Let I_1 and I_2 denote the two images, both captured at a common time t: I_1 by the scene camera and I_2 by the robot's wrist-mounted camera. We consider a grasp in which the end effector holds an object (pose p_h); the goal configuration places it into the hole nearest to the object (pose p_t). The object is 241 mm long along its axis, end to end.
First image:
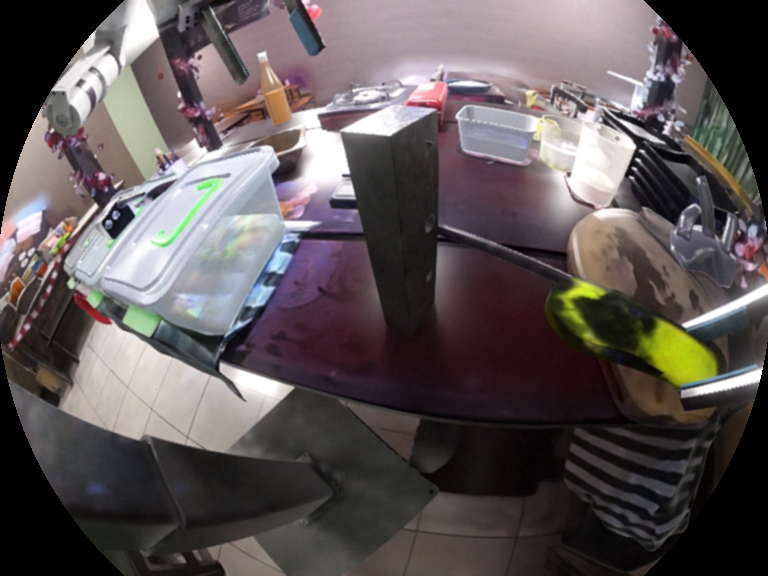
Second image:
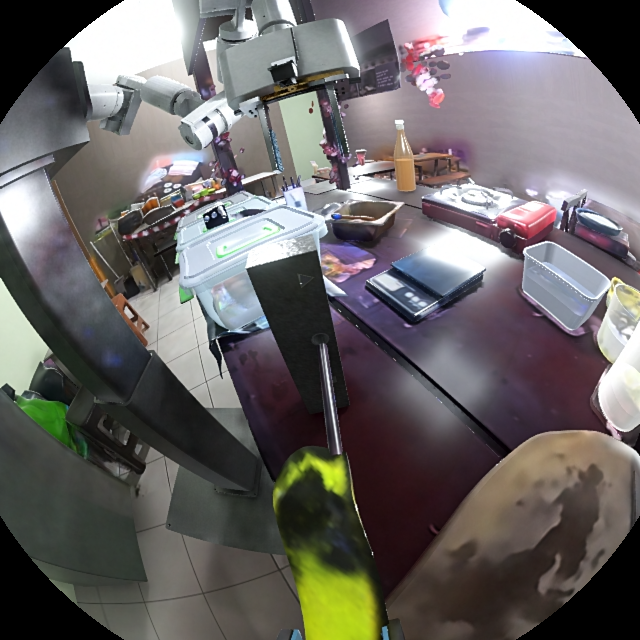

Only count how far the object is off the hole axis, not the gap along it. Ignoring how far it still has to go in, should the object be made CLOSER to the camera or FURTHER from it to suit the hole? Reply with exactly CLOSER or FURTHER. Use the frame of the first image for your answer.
CLOSER
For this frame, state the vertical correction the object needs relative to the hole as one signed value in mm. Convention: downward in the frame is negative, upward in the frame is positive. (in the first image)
+1.4 mm
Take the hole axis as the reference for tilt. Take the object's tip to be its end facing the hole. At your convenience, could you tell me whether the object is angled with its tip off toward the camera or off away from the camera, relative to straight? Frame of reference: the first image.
Away
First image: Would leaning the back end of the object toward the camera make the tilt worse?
Yes
